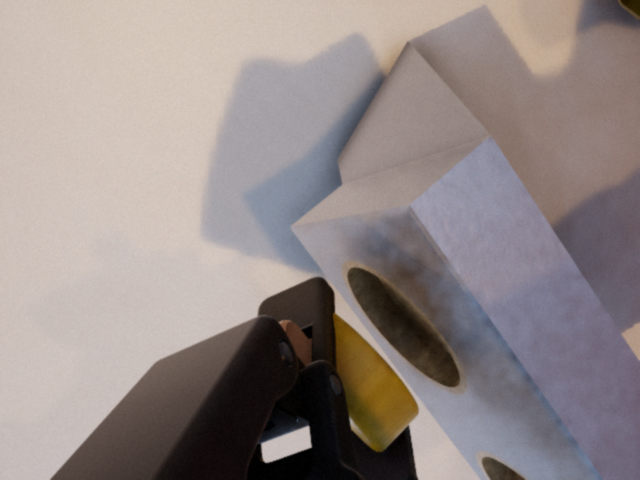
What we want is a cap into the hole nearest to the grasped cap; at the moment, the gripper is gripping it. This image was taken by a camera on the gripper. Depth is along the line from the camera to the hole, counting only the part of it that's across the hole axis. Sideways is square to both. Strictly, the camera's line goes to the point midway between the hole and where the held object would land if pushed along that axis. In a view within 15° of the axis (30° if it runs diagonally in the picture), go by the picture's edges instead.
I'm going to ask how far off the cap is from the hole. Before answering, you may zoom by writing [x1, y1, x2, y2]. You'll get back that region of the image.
[300, 200, 550, 450]
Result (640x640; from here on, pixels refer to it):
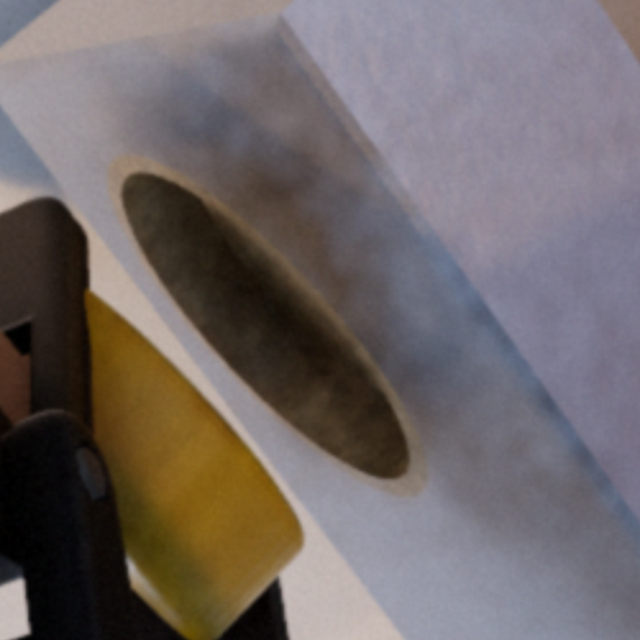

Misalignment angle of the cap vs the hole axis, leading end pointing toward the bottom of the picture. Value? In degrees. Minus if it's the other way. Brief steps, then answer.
Leading end at [171, 399]
10 mm back along its center line: [106, 462]
If it were straight, that would be at [105, 460]
The difference has a component of 1.8 px toward the bottom of the picture
At about 9.35 px/mm, that's 1.8 / 9.35 = 0.2 mm
Its back end leans asin(0.2 / 10) = 1° that way, so its leading end points toward the top of the picture
Final answer: -1

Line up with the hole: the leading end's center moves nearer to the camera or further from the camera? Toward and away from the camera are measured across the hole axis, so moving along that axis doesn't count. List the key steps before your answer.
Leading end at [171, 399], hole at [256, 326]
Gap along the axis ≈ 10.9 mm
Pushed straight in, it lands at [241, 335]
Its miss has a component of 17.1 px further from the camera
Scale that way ≈ 2.39 px/mm
Offset = 17.1 / 2.39 = 7.2 mm
Final answer: Nearer

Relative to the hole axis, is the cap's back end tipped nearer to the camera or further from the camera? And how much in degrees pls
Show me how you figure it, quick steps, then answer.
If it were straight, the cap would be seen about 79° from end-on
It's seen about 81° from end-on
Its back end leans 81 - 79 = 2° further from the camera, so its leading end points nearer to the camera
Final answer: 2° further
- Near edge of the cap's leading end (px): [195, 377]
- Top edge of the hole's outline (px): [123, 182]
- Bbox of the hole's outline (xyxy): [121, 172, 409, 479]
